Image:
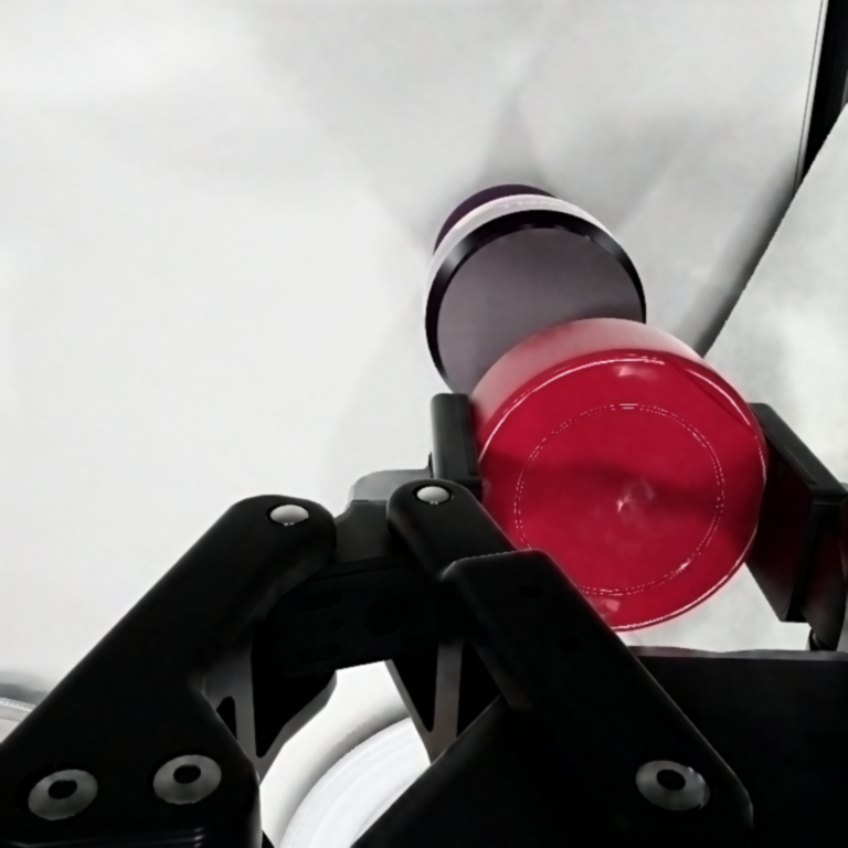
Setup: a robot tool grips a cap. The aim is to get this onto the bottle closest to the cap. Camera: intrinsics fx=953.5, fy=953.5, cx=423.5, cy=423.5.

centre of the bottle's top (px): (539, 332)

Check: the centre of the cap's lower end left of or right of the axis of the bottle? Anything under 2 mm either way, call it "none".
right

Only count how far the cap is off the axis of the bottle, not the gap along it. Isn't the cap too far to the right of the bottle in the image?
Yes

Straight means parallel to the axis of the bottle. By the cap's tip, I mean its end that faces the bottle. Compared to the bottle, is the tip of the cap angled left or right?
Left.

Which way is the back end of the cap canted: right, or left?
It's canted right.

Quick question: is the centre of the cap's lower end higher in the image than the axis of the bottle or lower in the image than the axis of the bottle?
lower

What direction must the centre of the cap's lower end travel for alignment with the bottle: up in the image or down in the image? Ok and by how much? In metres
0.0156 m up
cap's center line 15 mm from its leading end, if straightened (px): (606, 482)
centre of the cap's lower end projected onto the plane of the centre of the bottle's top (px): (573, 406)
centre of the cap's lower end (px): (593, 453)
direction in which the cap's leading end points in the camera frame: [-0.03, -0.35, 0.94]

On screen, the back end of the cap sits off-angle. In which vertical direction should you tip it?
Up
